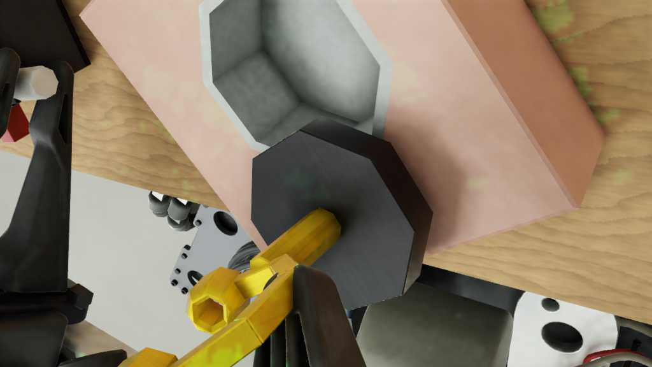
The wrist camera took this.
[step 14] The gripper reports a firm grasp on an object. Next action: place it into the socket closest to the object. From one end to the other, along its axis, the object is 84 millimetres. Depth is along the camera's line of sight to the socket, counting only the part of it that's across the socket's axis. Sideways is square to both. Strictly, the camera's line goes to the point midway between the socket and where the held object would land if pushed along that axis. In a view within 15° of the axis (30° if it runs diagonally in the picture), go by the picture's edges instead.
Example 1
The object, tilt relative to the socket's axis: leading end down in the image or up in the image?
Down
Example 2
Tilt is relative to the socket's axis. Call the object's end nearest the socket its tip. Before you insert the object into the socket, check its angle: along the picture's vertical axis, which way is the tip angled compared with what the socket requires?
Down
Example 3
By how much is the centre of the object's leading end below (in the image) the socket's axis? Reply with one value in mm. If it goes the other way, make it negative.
33.4
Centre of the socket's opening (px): [289, 75]
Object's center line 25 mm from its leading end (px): [288, 256]
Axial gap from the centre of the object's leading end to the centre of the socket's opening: 6.6 mm
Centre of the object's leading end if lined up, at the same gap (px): [274, 86]
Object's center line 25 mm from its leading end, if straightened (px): [296, 267]
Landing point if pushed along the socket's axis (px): [358, 193]
